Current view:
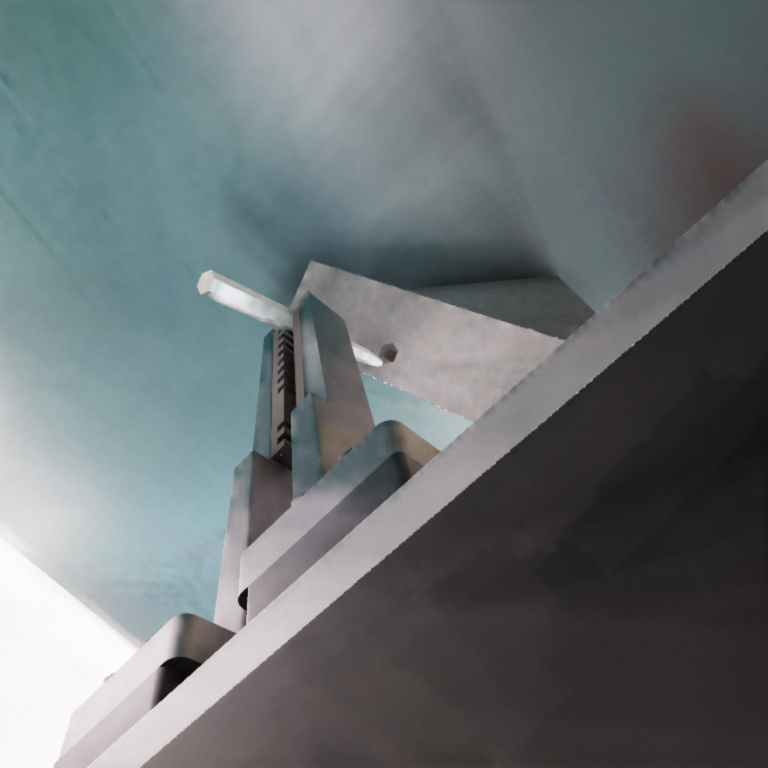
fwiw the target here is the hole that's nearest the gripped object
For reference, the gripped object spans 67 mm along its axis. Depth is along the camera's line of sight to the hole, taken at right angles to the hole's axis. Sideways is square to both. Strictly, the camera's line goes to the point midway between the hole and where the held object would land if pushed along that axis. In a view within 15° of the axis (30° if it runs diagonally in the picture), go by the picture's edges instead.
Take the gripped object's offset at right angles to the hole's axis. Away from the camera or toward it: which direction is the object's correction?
Away from the camera.
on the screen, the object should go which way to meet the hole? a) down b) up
b
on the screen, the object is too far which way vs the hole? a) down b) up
a
